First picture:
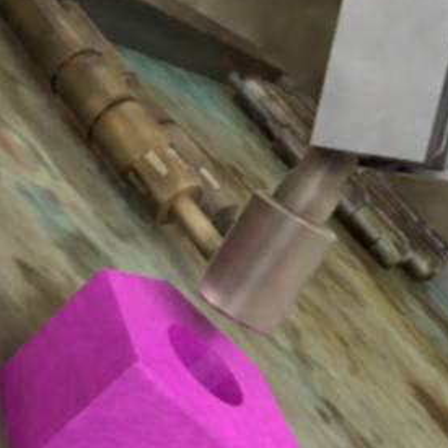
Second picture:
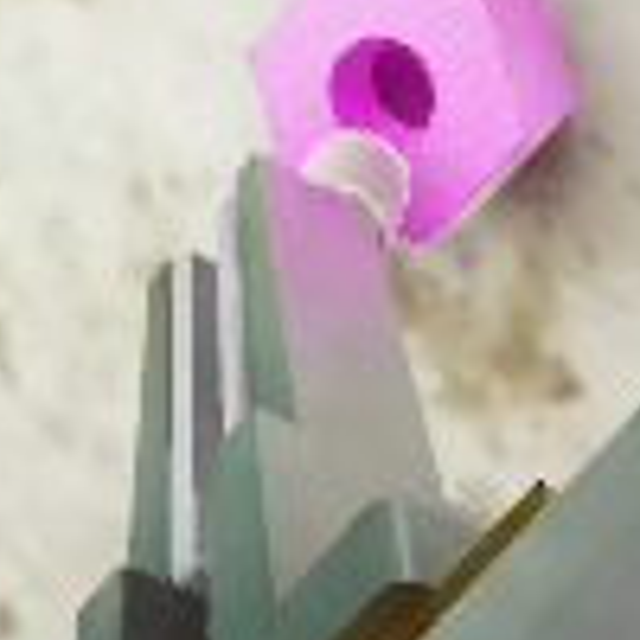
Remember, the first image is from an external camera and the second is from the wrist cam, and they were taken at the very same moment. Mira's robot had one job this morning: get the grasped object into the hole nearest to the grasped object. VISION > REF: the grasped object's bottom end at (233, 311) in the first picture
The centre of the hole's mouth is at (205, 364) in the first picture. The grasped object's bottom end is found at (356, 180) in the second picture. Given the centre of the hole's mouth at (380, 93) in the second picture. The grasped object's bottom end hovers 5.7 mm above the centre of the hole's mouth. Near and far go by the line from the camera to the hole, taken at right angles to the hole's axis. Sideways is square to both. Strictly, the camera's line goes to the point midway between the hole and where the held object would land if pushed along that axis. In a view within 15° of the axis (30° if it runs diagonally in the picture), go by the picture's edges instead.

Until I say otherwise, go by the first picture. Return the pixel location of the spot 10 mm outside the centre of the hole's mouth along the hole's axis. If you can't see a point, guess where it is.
(257, 319)

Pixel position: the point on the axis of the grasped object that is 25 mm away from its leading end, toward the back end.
(326, 165)

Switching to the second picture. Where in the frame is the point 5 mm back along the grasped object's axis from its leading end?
(349, 196)

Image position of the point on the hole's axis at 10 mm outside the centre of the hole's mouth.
(351, 107)

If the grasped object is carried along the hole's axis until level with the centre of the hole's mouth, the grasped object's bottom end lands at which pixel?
(373, 171)

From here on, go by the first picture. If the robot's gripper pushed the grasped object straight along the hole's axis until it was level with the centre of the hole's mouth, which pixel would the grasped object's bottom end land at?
(206, 335)

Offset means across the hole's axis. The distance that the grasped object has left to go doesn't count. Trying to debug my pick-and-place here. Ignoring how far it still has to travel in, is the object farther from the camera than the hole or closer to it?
Farther

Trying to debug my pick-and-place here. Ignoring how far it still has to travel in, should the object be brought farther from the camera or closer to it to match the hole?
Closer

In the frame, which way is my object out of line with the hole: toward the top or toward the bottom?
top

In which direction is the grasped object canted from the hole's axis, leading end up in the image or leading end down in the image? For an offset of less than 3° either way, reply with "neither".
Down

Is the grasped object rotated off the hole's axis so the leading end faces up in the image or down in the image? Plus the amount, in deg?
Down, 15°

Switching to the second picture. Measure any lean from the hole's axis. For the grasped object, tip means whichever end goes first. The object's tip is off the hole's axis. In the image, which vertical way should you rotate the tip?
Down

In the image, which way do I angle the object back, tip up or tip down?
Tip down

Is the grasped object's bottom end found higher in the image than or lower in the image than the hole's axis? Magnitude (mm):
Lower, 8.4 mm
